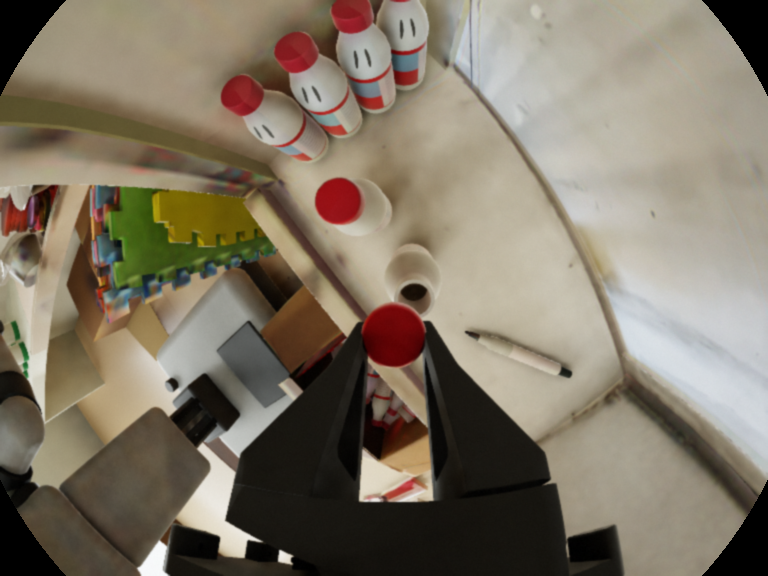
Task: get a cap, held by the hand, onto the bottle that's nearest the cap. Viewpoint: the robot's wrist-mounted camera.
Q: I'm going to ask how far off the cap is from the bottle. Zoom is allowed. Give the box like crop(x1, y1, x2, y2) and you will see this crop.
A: crop(340, 260, 460, 380)
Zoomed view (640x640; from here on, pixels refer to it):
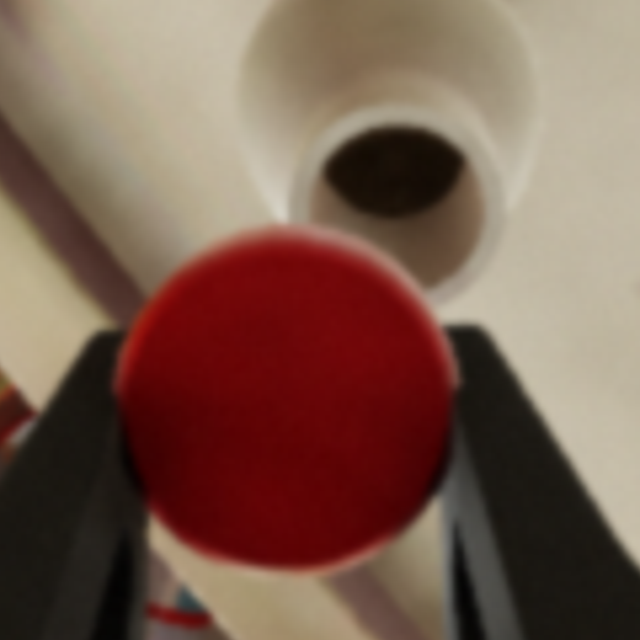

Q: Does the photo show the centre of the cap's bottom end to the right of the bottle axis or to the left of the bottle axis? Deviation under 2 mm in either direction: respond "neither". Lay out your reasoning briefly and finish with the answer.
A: Leading end at [289, 383], bottle at [397, 211]
Gap along the axis ≈ 33.1 mm
Pushed straight on, it lands at [306, 264]
Its miss has a component of 88.4 px left
Scale that way ≈ 10.26 px/mm
Offset = 88.4 / 10.26 = 8.6 mm
Answer: left

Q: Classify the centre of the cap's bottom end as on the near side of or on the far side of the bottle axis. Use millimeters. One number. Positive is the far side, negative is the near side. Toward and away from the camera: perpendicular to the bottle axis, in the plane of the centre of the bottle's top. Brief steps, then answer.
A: Leading end at [289, 383], bottle at [397, 211]
Gap along the axis ≈ 33.1 mm
Pushed straight on, it lands at [306, 264]
Its miss has a component of 56.7 px to the far side
Scale that way ≈ 9.9 px/mm
Offset = 56.7 / 9.9 = 5.7 mm
Answer: 5.7

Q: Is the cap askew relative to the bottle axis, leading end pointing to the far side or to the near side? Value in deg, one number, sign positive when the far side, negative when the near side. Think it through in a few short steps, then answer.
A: If it were straight, the cap would be seen about 21° from end-on
It's seen about 8° from end-on
Its rear end leans 21 - 8 = 13° to the near side, so its leading end points to the far side
Answer: 13

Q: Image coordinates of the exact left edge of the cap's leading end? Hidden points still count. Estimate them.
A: [129, 376]

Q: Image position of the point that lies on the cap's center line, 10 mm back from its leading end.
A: [287, 403]

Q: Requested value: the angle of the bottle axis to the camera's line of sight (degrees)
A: 14°

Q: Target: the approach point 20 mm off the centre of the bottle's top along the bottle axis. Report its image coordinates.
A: [401, 270]

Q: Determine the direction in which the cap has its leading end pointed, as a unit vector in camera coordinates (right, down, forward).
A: [0.05, 0.01, 1.00]

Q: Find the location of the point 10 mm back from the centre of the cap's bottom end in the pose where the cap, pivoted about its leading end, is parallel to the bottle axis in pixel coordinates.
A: [283, 432]
